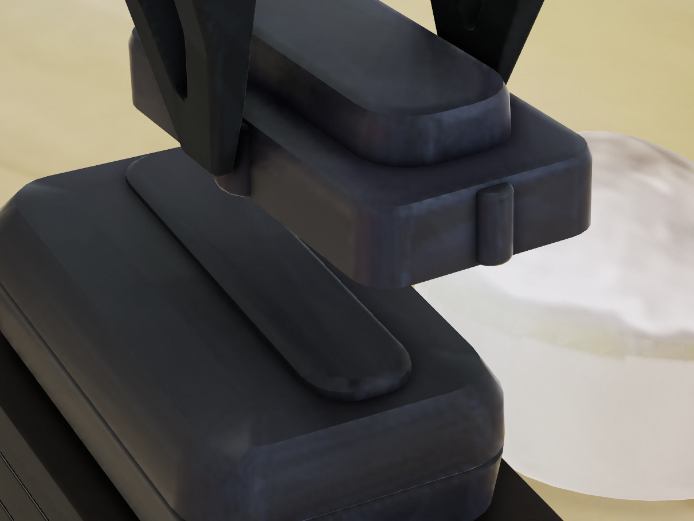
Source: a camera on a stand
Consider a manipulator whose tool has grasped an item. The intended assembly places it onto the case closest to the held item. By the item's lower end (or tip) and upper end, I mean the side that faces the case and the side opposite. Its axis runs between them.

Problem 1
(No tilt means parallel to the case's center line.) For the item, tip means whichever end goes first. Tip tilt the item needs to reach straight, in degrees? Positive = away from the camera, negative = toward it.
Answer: +5°

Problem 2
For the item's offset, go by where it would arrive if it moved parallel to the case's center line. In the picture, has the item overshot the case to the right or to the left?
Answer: It has overshot to the right.

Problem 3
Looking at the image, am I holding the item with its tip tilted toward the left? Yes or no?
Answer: No

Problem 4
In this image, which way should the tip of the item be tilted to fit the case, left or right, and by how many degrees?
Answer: Left, 5 degrees

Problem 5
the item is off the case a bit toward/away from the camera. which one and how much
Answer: toward, 16 mm

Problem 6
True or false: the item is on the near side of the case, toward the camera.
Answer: True
